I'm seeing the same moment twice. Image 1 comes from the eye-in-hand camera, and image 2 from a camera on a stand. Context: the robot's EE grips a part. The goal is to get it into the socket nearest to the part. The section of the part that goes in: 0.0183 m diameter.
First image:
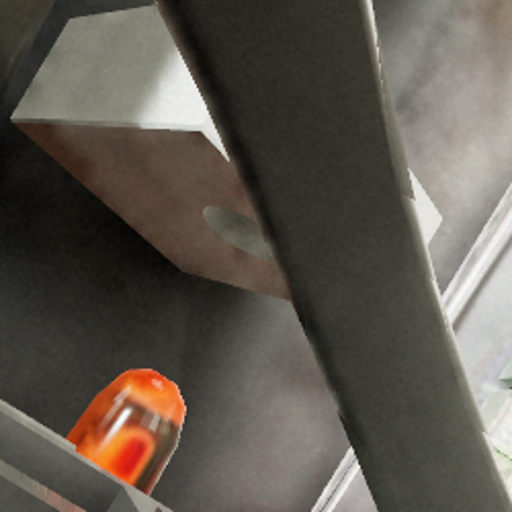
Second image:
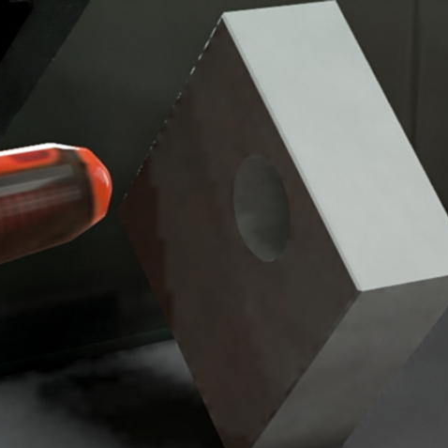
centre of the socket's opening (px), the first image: [246, 235]
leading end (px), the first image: [163, 377]
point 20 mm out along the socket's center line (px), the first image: [195, 322]
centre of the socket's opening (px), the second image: [261, 208]
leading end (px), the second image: [104, 180]
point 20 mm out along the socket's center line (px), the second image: [169, 223]
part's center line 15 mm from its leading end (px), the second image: [29, 199]
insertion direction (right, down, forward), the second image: [0.84, -0.17, 0.52]
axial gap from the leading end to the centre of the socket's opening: 33 mm
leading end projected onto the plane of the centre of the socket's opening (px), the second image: [261, 157]
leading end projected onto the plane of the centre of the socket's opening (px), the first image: [255, 222]
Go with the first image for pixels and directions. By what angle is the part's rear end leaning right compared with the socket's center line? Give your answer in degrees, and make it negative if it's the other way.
-1
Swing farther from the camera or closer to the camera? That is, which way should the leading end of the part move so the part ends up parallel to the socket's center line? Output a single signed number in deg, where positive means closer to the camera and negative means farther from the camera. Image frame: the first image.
-6
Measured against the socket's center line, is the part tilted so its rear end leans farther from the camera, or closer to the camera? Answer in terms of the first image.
farther
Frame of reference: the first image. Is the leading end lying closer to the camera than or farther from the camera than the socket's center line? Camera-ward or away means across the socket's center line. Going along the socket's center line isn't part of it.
closer
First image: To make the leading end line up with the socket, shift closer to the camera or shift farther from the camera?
farther
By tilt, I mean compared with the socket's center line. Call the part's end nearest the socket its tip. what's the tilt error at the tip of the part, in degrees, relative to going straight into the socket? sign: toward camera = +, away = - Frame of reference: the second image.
+3°
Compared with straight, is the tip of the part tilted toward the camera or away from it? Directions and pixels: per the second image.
The tip is tilted 3° toward the camera.
